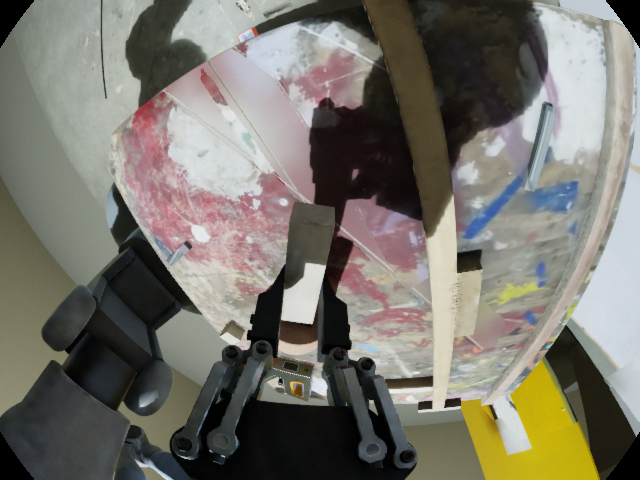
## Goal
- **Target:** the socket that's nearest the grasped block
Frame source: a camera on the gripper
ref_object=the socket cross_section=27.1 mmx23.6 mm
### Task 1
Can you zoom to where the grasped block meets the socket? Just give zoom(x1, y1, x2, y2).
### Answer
zoom(210, 220, 360, 370)
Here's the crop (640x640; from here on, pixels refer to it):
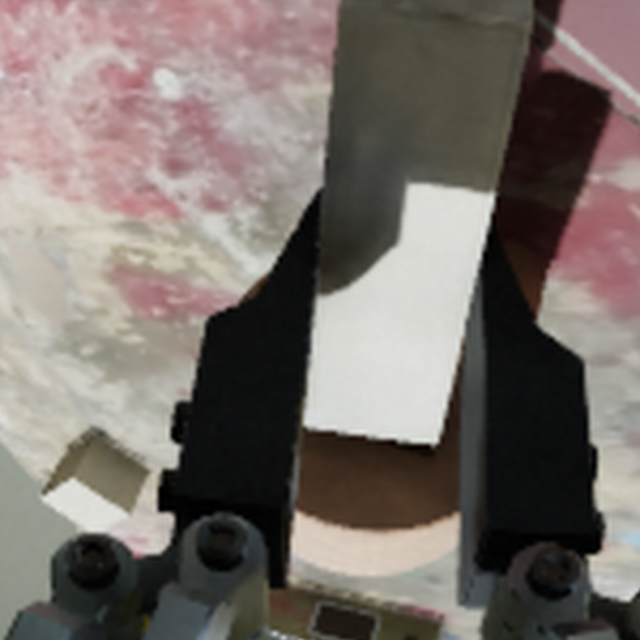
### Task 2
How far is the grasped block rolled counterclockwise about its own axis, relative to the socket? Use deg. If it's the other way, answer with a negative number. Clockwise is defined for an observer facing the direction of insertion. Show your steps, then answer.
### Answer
Across its leading end, its midline runs from (311, 383) to (441, 401)
Matched to the socket, that would run from (313, 375) to (440, 409)
So it's rolled about 9° counterclockwise
Final answer: 9
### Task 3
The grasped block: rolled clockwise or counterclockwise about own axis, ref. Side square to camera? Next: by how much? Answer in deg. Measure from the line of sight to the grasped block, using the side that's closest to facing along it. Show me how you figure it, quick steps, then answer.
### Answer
Across its leading end, its midline runs from (311, 383) to (441, 401)
Square to the camera, that would run from (311, 382) to (441, 402)
So it's rolled about 1° counterclockwise
Final answer: 1 degree counterclockwise
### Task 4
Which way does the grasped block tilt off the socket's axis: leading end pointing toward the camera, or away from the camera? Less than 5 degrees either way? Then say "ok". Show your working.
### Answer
Leading end at (376, 392)
50 mm back along its center line: (409, 176)
If it were straight, that would be at (398, 255)
The difference has a component of 86.6 px away from the camera
At about 6.32 px/mm, that's 86.6 / 6.32 = 13.7 mm
Its tail end leans asin(13.7 / 50) = 16° that way, so its leading end points toward the camera
Final answer: toward
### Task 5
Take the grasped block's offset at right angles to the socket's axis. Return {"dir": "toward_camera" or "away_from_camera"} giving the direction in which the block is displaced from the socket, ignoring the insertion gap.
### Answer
{"dir": "toward_camera"}
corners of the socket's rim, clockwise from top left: (322, 299), (466, 340), (433, 459), (282, 414)
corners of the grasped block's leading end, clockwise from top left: (318, 341), (444, 359), (438, 446), (303, 427)
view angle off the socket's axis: 22 degrees
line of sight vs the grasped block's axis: 37 degrees
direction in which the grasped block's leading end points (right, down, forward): [-0.15, 0.79, 0.59]
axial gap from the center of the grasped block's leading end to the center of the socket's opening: 4.1 mm
